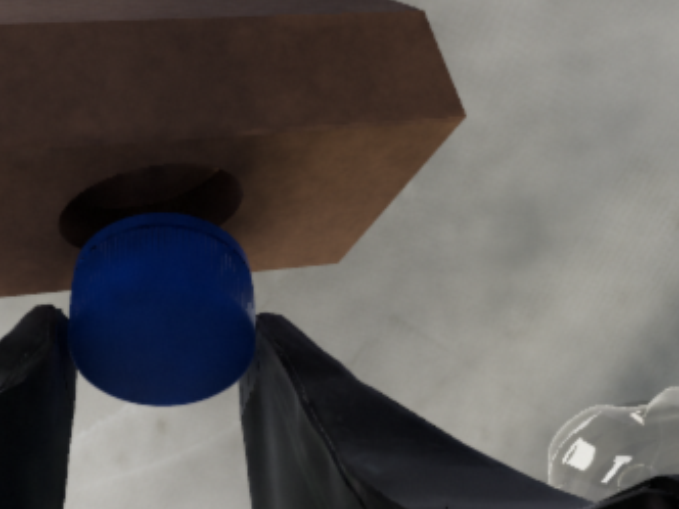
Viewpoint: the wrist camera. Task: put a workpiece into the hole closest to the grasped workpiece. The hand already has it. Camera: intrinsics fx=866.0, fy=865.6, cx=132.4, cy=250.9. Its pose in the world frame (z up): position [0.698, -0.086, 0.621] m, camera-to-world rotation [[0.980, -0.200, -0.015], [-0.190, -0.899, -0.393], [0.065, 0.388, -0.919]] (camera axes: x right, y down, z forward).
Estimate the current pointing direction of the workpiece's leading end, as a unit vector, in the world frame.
[0.15, 0.32, -0.94]
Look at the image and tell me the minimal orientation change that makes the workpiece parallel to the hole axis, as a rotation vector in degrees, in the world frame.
[24, 6, 6]
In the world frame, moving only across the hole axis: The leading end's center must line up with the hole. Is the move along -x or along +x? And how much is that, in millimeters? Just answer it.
+x, 0.4 mm
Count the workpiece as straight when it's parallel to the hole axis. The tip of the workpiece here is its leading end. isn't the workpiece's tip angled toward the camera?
no
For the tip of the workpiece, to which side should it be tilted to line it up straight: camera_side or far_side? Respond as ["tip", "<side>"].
["tip", "camera_side"]
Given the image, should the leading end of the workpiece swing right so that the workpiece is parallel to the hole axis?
no
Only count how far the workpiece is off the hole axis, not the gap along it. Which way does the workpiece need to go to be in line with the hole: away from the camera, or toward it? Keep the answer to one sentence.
It needs to go toward the camera.
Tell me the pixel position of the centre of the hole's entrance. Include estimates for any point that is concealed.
(151, 213)
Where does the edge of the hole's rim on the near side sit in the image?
(141, 167)
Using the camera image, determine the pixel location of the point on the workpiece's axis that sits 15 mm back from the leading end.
(162, 349)
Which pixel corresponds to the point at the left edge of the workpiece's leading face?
(75, 289)
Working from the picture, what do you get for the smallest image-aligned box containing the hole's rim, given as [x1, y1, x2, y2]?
[58, 163, 243, 254]
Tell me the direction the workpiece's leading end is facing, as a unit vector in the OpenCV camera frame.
[0.02, -0.68, 0.73]
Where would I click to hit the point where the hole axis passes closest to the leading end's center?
(161, 263)
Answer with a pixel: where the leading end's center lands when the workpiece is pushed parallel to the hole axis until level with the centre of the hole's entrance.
(151, 232)
